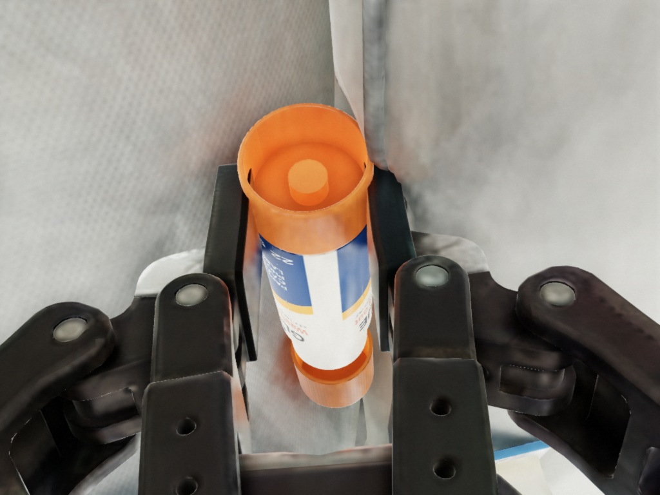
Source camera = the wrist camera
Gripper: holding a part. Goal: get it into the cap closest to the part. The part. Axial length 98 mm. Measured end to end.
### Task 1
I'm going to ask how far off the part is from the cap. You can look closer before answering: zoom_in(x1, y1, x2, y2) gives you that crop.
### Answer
zoom_in(200, 110, 490, 400)
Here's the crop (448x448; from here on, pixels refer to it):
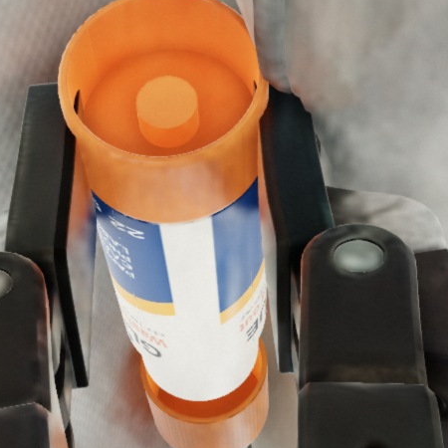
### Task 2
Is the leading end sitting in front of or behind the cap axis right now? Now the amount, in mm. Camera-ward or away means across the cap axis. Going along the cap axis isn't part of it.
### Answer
in front, 1.6 mm
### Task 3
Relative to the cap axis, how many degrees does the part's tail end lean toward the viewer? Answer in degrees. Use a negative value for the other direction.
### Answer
4.5
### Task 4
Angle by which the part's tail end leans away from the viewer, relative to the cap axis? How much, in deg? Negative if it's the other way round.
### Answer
-4.5
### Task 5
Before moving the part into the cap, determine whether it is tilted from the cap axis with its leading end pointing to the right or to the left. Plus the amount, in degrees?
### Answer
left, 0.6 deg
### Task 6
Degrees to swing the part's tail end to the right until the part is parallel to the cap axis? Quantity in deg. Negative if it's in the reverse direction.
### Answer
-0.6
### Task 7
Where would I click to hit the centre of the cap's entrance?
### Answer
(203, 362)
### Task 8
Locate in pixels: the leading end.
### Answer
(199, 344)
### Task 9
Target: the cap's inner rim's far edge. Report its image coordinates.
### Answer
(194, 311)
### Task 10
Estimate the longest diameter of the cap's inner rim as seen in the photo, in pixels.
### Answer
116 px
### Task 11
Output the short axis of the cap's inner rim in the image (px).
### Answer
107 px
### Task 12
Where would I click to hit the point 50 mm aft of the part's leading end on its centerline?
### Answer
(185, 237)
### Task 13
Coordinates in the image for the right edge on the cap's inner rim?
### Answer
(261, 353)
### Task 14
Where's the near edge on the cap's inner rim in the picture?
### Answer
(212, 417)
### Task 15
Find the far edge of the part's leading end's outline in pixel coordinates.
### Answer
(190, 291)
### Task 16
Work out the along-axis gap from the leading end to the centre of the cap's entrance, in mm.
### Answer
12.7 mm
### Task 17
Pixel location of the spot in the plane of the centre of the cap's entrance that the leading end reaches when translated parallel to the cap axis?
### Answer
(203, 369)
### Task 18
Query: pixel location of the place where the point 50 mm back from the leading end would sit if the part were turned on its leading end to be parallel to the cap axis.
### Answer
(178, 217)
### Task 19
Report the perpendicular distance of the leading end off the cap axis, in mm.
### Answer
1.6 mm
